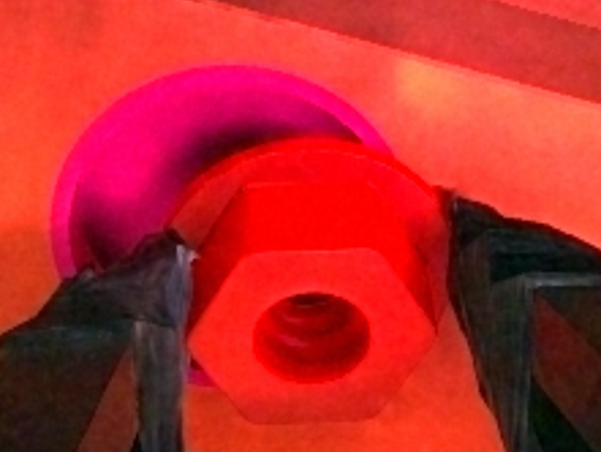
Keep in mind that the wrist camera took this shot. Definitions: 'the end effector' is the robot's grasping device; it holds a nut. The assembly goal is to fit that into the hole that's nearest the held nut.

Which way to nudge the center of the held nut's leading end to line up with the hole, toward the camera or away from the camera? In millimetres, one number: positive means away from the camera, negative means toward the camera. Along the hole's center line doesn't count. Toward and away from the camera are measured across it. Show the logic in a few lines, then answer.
Leading end at (306, 260), hole at (232, 234)
Gap along the axis ≈ 3.5 mm
Pushed straight in, it lands at (305, 245)
Its miss has a component of 11.2 px away from the camera
Scale that way ≈ 7.56 px/mm
Offset = 11.2 / 7.56 = 1.5 mm
Answer: -1.5

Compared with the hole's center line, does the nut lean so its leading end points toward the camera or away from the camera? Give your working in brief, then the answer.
If it were straight, the nut would be seen about 29° from end-on
It's seen about 38° from end-on
Its back end leans 38 - 29 = 9° away from the camera, so its leading end points toward the camera
Answer: toward

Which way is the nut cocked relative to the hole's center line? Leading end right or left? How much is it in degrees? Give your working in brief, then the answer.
Leading end at (306, 260)
10 mm back along its center line: (310, 317)
If it were straight, that would be at (308, 306)
The difference has a component of 1.9 px right
At about 9.22 px/mm, that's 1.9 / 9.22 = 0.2 mm
Its back end leans asin(0.2 / 10) = 1° that way, so its leading end points left
Answer: left, 1°

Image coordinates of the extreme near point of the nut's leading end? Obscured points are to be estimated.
(310, 134)

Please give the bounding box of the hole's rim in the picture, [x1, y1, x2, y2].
[68, 83, 394, 373]

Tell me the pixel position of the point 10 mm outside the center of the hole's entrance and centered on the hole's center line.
(229, 277)
